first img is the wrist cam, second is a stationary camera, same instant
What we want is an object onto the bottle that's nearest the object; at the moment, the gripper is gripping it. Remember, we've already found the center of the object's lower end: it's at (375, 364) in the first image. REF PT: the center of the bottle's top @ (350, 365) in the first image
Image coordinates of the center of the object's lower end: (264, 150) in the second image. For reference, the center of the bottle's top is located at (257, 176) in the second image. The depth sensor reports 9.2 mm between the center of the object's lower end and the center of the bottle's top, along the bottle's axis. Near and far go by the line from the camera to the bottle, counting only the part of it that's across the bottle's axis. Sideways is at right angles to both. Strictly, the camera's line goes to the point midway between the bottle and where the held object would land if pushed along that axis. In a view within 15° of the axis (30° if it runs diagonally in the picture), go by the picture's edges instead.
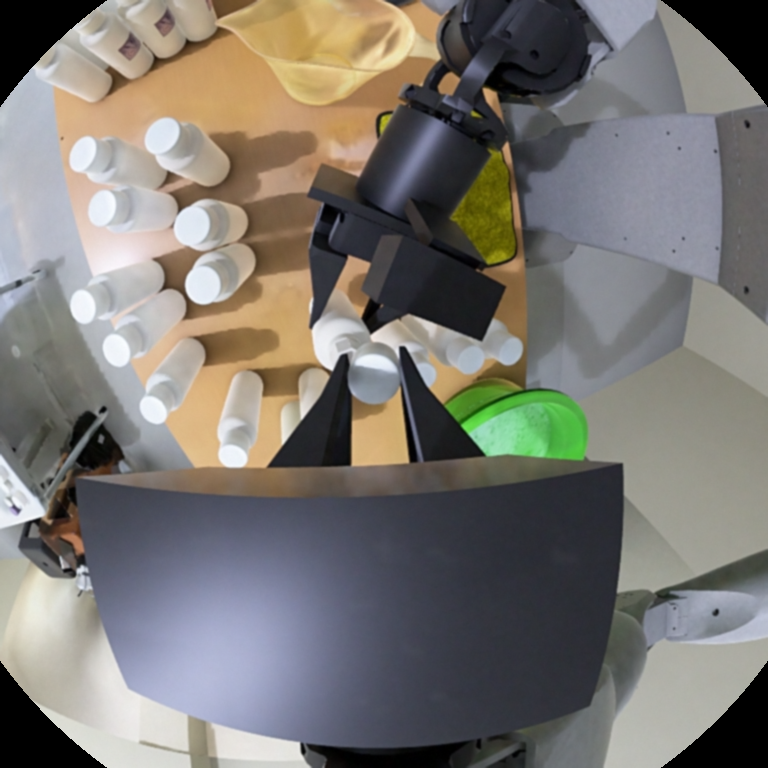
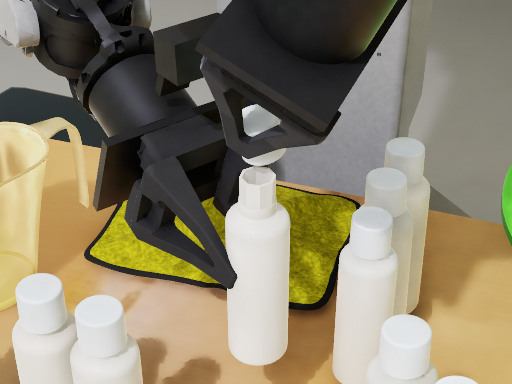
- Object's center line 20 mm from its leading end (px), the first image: (374, 378)
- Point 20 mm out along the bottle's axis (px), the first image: (356, 382)
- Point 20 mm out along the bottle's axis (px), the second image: (257, 144)
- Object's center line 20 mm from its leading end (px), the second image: (255, 122)
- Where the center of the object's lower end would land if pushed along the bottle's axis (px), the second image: (264, 164)
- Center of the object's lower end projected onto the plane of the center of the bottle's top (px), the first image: (371, 358)
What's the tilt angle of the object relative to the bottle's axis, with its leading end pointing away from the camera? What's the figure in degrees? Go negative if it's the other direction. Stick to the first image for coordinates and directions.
11.8
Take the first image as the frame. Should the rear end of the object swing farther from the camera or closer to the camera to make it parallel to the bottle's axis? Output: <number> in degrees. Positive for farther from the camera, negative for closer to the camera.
11.8
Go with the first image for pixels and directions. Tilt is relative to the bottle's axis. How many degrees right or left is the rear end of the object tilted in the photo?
10.8° left.
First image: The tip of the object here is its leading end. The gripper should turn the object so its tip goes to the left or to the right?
So the tip goes to the left.
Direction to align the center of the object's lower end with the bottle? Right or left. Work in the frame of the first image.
Left
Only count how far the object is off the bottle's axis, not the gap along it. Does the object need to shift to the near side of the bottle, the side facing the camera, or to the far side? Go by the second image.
near
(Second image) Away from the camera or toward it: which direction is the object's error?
Away from the camera.
